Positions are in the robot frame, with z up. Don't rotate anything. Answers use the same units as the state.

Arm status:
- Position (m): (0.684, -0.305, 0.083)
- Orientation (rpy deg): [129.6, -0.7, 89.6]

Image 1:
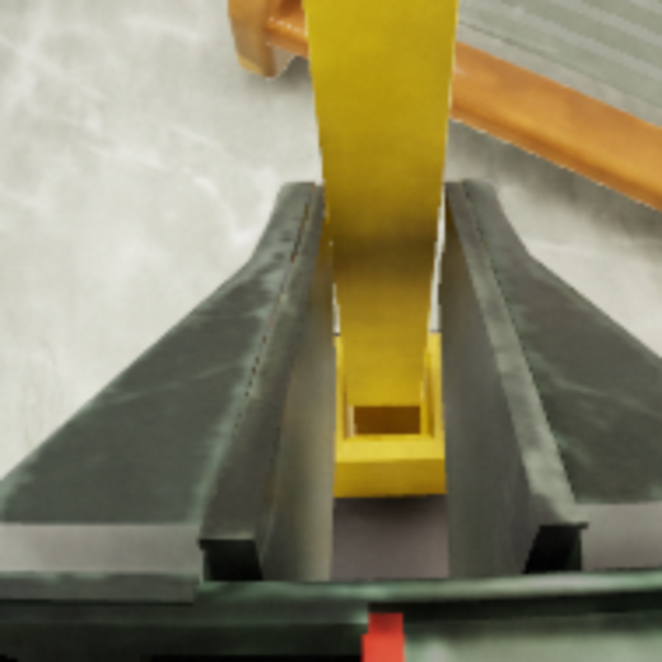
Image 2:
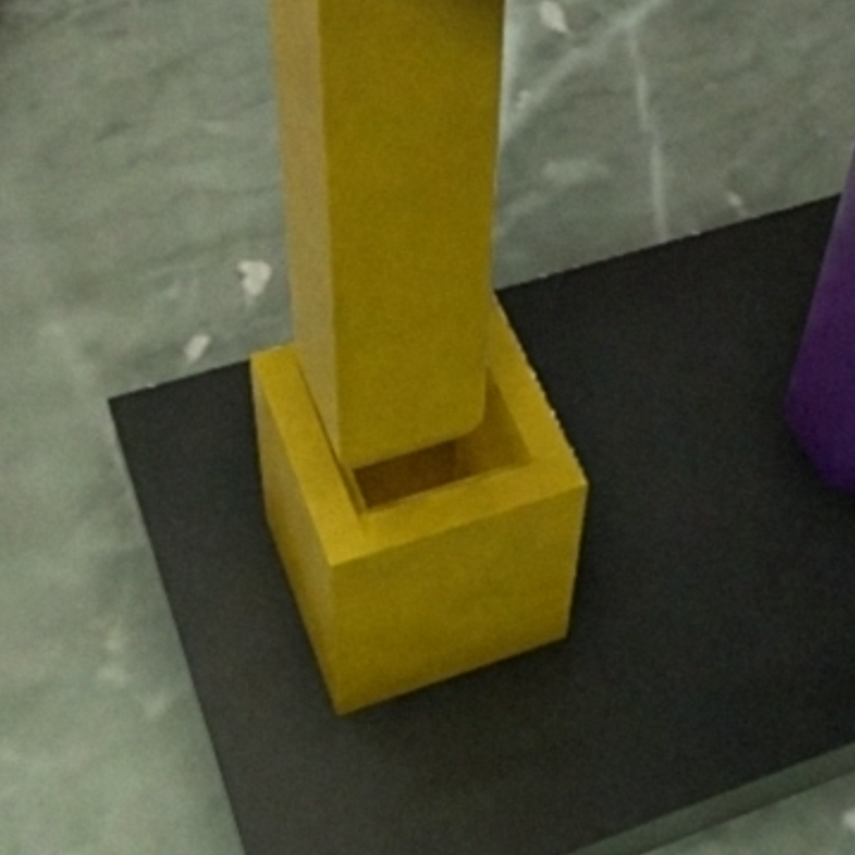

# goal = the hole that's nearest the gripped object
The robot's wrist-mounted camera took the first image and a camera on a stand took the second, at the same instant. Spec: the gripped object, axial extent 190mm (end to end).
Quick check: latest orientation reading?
[129.6, -0.7, 89.6]
